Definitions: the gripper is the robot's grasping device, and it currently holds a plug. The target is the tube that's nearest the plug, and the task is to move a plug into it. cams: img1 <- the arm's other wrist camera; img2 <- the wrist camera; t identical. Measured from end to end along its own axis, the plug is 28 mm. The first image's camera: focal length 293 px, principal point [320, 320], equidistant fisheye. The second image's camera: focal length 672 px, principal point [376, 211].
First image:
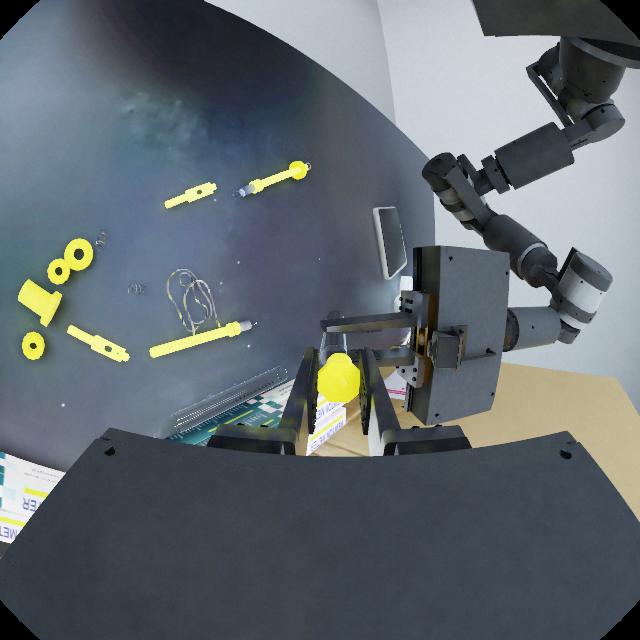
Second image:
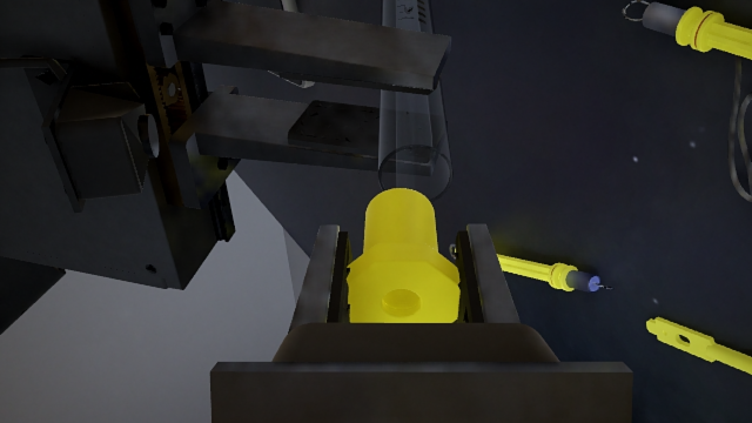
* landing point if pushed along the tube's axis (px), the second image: [399, 177]
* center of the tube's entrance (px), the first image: [333, 357]
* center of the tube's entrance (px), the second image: [415, 176]
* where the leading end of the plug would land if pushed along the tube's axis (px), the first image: [339, 357]
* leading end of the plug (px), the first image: [339, 364]
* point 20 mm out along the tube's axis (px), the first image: [332, 367]
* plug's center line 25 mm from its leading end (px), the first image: [339, 381]
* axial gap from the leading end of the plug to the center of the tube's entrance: 0.0147 m
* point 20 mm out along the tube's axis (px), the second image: [418, 228]
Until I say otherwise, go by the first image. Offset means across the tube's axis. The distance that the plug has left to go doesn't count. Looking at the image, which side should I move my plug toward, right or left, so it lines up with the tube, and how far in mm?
Left, 4.1 mm
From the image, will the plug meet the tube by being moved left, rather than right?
Yes
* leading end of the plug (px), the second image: [400, 214]
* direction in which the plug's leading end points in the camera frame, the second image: [0.02, -0.62, 0.78]
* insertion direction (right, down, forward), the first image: [0.06, -0.19, 0.98]
